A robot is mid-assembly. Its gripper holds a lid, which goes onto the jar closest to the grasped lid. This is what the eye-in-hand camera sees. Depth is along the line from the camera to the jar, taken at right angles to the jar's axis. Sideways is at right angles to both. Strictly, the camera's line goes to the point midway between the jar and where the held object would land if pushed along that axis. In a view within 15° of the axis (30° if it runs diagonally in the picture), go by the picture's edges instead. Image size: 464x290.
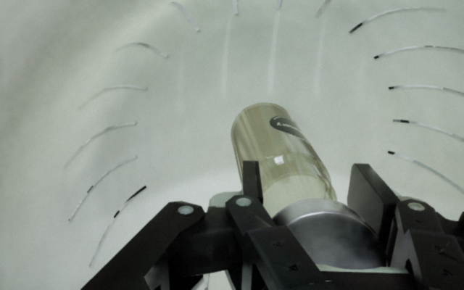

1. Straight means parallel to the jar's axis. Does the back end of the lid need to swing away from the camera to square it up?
Yes
